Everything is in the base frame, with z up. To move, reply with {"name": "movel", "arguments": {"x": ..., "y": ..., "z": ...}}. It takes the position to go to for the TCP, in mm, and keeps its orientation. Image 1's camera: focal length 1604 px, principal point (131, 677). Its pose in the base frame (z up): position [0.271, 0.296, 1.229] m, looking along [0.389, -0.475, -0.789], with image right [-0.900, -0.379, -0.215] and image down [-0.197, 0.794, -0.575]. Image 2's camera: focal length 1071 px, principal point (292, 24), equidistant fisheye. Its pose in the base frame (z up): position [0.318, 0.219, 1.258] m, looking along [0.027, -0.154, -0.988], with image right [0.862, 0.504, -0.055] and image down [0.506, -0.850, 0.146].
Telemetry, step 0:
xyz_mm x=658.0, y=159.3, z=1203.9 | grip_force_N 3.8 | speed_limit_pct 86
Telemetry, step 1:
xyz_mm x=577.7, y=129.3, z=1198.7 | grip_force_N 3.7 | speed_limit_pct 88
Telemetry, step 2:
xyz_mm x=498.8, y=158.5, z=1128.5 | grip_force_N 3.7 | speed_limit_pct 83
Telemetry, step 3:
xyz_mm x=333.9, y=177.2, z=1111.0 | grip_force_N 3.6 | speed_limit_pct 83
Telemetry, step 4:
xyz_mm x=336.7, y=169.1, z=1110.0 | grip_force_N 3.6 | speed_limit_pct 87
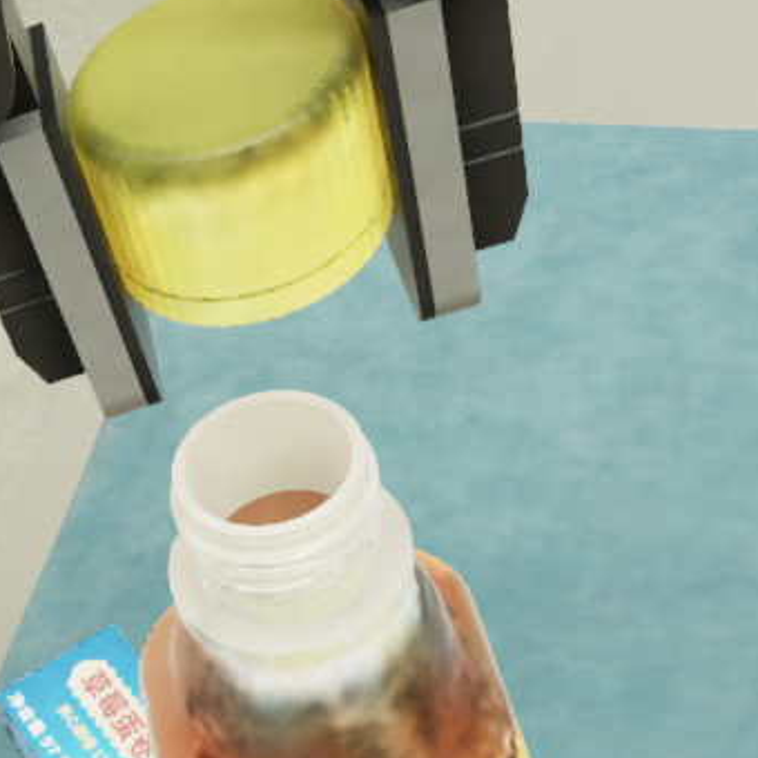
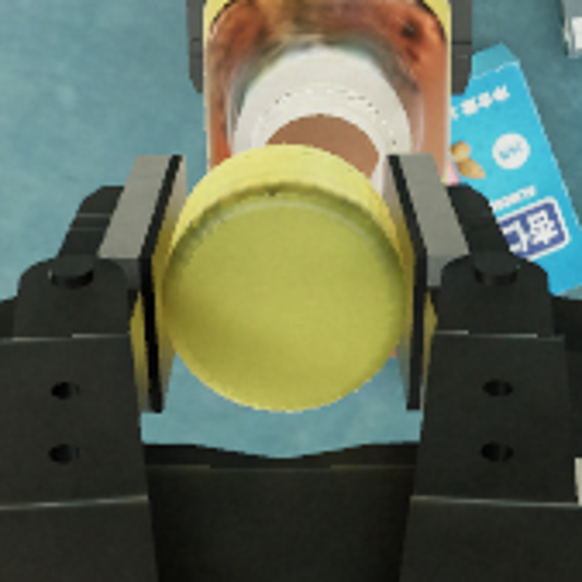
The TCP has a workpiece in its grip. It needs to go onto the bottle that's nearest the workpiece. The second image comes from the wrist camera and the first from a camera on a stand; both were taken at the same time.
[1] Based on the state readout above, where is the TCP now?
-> x=336.7, y=169.1, z=1110.0
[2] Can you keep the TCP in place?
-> {"name": "movel", "arguments": {"x": 336.7, "y": 169.1, "z": 1110.0}}
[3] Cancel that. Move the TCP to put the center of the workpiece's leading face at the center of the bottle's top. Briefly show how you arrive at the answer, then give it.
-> Now at x=336.7, y=169.1, z=1110.0
Move by x=3.1, y=2.3, z=-35.2
x: 336.7 + 3.1 = 339.8
y: 169.1 + 2.3 = 171.4
z: 1110.0 - 35.2 = 1074.8
Answer: {"name": "movel", "arguments": {"x": 339.8, "y": 171.4, "z": 1074.8}}
